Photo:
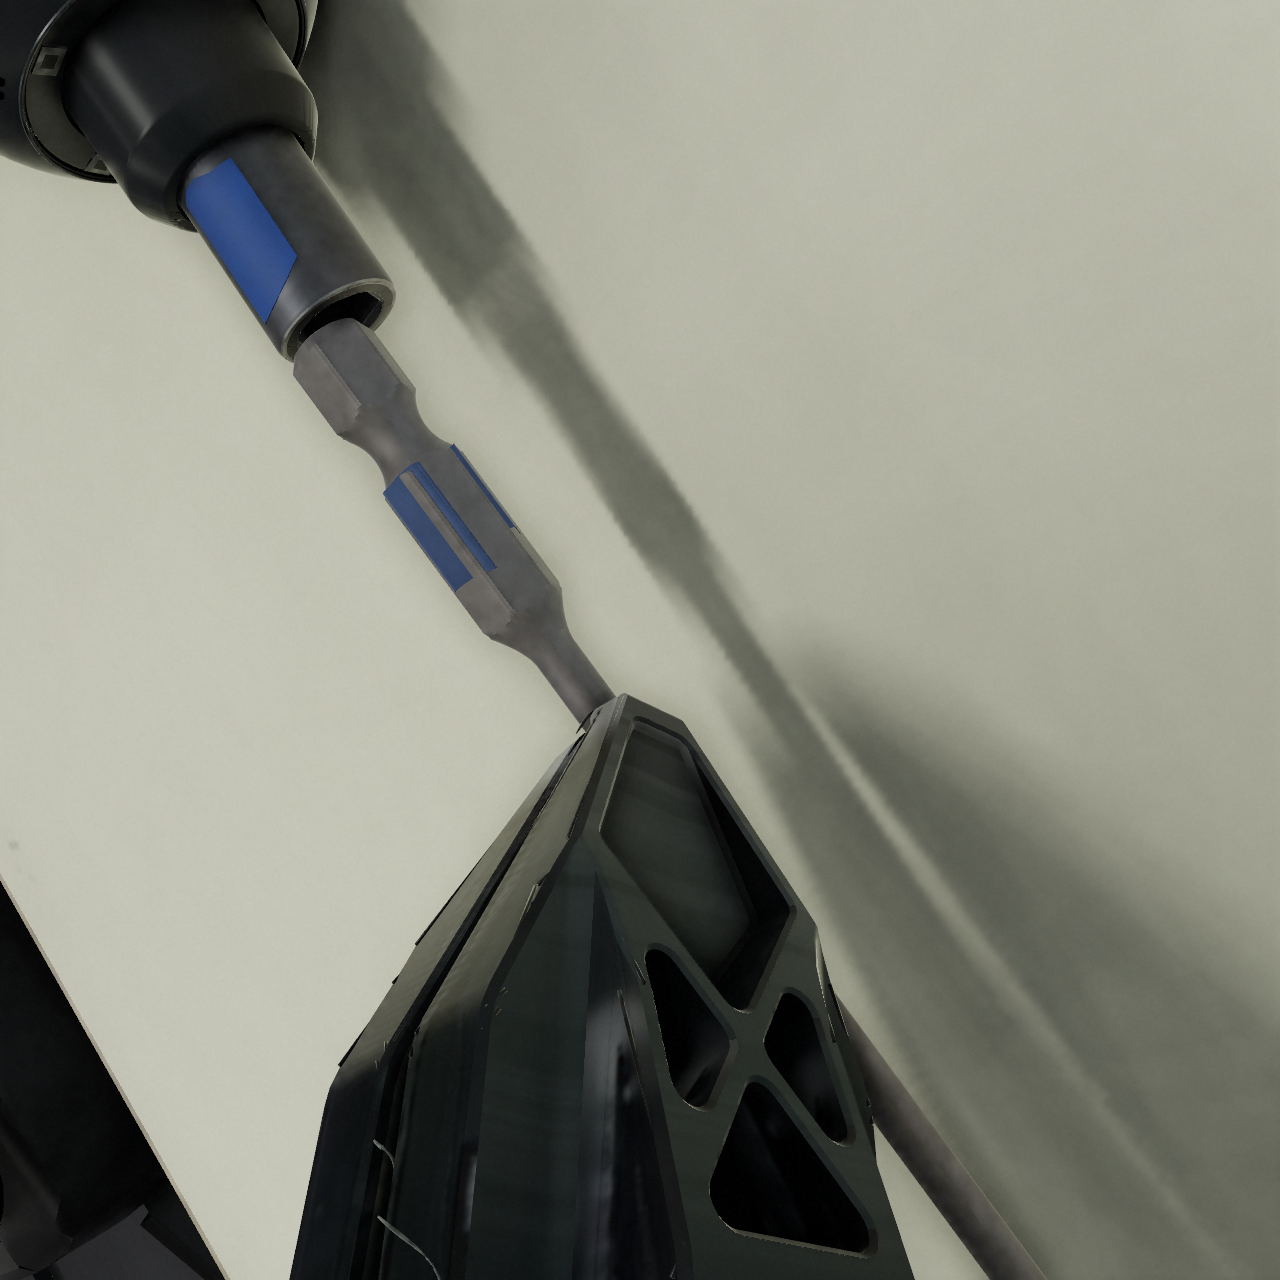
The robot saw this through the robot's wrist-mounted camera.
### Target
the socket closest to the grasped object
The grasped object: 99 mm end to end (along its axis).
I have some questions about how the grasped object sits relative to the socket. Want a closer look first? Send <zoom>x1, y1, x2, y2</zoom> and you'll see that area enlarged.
<zoom>110, 240, 600, 730</zoom>
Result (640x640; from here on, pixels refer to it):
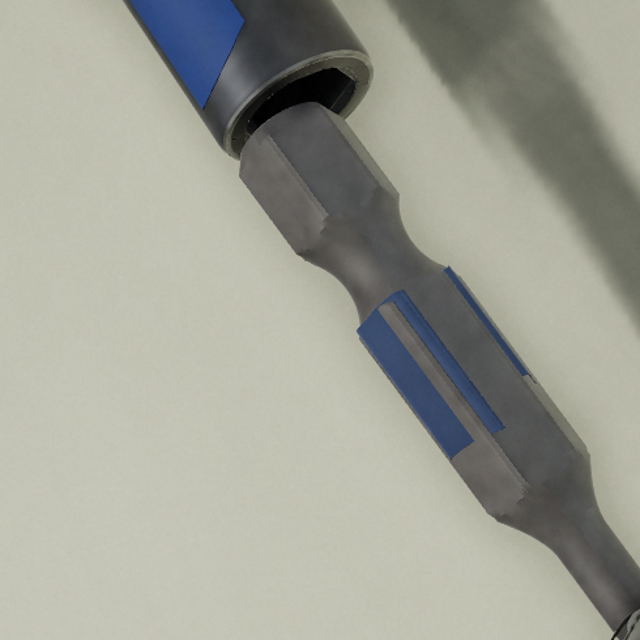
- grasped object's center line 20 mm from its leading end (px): x=485, y=408
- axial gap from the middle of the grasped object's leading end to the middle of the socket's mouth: 1.1 mm
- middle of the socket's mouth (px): x=301, y=109
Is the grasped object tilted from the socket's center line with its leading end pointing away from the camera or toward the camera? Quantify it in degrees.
3° toward
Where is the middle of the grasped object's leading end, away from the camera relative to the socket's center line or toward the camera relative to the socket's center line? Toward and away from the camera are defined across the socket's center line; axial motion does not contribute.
toward
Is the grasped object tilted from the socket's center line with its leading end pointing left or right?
left
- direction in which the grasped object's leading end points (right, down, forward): [-0.60, -0.80, 0.02]
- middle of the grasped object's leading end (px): x=280, y=131
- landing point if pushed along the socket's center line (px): x=269, y=116
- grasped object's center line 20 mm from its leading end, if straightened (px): x=470, y=414
